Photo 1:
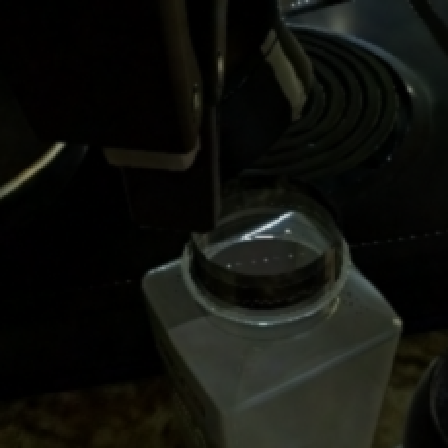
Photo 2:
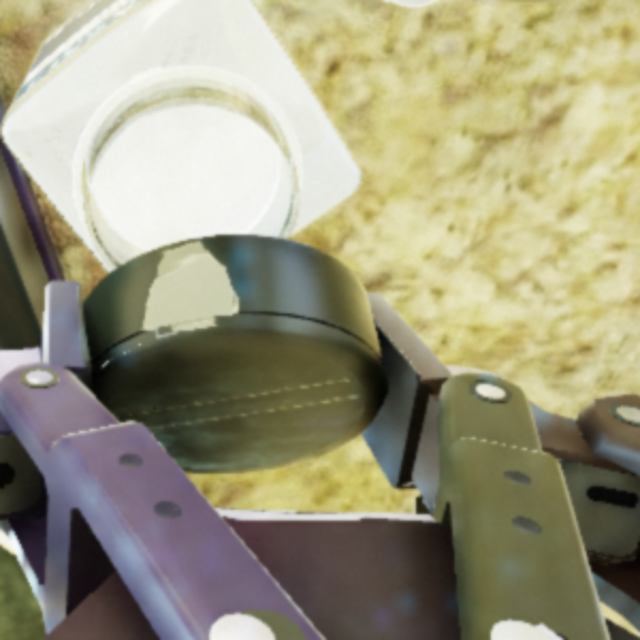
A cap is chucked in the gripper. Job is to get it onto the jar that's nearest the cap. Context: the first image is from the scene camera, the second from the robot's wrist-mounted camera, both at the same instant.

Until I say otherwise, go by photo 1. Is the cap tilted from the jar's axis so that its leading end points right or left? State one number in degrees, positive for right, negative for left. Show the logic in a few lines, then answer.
Leading end at (218, 125)
10 mm back along its center line: (198, 93)
If it were straight, that would be at (215, 89)
The difference has a component of 18.1 px left
At about 3.96 px/mm, that's 18.1 / 3.96 = 4.6 mm
Its back end leans asin(4.6 / 10) = 27° that way, so its leading end points right
=> +27
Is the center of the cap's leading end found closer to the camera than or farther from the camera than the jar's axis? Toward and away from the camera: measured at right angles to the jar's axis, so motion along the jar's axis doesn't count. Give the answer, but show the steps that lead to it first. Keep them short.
Photo 1: leading end at (218, 125), jar at (264, 221)
Photo 2: leading end at (220, 323), jar at (191, 205)
Let g be the gap along the axis, d the offset away from photo 1's camera, and s the offset to the right in photo 1
s ≈ -11.3 mm
In photo 1 it looks 25.3 mm out along the axis: 0.75 g + 0.66 d + 0.02 s = 25.3
In photo 2 it looks 1.1 mm across the axis (right is positive): -1.0 d + 0.06 s = 1.1
Solving: g = 35.6 mm, d = -1.8 mm
=> Closer
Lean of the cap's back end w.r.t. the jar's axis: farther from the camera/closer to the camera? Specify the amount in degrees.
Farther, 3°
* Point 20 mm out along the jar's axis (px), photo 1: (262, 167)
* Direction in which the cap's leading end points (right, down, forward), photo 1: [0.52, 0.52, 0.67]
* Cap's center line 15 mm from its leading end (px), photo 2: (227, 392)
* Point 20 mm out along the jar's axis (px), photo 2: (197, 240)
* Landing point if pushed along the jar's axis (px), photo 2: (204, 249)
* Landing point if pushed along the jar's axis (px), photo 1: (227, 228)
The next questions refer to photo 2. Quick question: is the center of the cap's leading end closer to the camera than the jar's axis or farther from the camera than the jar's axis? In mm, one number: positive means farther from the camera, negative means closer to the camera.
+11.4
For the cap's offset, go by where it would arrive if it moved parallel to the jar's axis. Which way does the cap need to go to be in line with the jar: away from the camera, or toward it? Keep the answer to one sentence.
It needs to go toward the camera.
